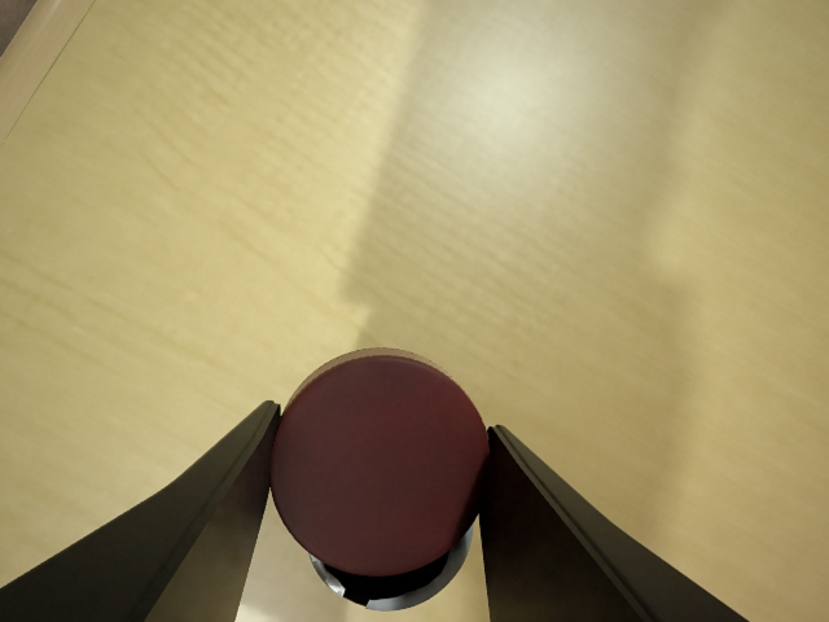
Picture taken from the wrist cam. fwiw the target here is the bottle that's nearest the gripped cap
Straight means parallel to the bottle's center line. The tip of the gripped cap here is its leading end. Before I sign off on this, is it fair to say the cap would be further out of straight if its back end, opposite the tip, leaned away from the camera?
Yes

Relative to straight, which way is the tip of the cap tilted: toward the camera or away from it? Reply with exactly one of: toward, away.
toward
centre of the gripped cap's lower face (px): (379, 449)
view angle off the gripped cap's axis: 16°

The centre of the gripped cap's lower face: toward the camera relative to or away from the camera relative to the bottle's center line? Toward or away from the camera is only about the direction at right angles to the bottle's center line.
toward

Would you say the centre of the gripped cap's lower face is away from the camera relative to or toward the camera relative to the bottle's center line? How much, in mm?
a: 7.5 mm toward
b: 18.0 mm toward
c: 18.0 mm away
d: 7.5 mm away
b
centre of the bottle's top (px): (390, 525)
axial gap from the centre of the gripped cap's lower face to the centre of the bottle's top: 8.3 mm
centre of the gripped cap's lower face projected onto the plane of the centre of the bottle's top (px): (378, 441)
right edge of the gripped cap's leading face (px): (479, 431)
